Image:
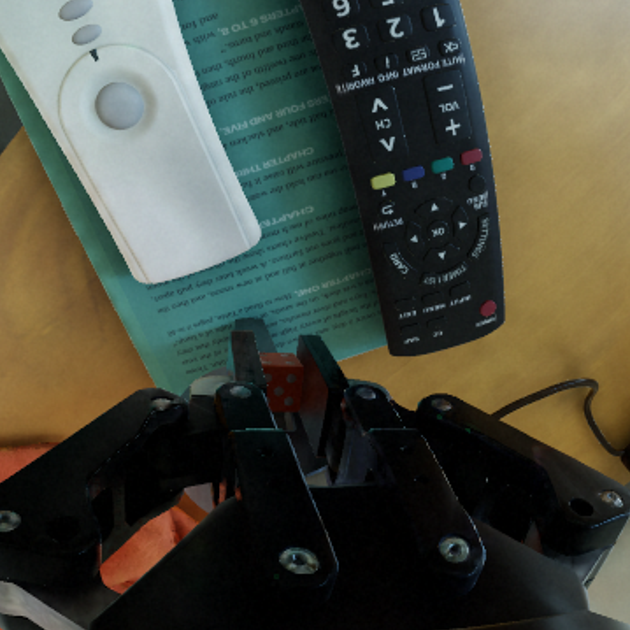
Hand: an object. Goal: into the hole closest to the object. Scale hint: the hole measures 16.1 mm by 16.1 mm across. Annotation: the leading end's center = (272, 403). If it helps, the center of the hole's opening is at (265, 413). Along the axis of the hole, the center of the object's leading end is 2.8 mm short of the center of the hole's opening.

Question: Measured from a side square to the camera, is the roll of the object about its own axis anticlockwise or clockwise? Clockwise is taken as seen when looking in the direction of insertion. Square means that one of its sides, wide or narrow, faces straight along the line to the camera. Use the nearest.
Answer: Anticlockwise
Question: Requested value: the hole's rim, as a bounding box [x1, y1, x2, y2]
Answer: [237, 396, 293, 431]
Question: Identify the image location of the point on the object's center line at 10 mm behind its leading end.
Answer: (275, 373)
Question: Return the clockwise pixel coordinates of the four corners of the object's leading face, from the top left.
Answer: (246, 394), (290, 395), (299, 412), (251, 412)
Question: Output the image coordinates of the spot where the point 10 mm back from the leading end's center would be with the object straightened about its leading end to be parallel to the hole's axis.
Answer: (273, 378)
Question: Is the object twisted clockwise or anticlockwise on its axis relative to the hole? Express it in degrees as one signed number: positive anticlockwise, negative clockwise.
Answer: 1
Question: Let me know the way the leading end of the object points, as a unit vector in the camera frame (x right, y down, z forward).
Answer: [-0.04, 0.98, 0.21]
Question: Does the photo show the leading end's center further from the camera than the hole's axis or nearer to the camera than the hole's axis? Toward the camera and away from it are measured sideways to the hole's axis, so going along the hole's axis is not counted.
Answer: Further
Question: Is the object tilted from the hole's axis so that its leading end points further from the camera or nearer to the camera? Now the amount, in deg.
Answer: Nearer, 18°
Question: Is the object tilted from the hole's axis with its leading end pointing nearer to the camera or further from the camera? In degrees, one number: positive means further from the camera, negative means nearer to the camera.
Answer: -18
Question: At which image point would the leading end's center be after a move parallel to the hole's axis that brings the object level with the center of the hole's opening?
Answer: (271, 410)
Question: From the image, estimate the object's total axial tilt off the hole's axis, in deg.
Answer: 18°
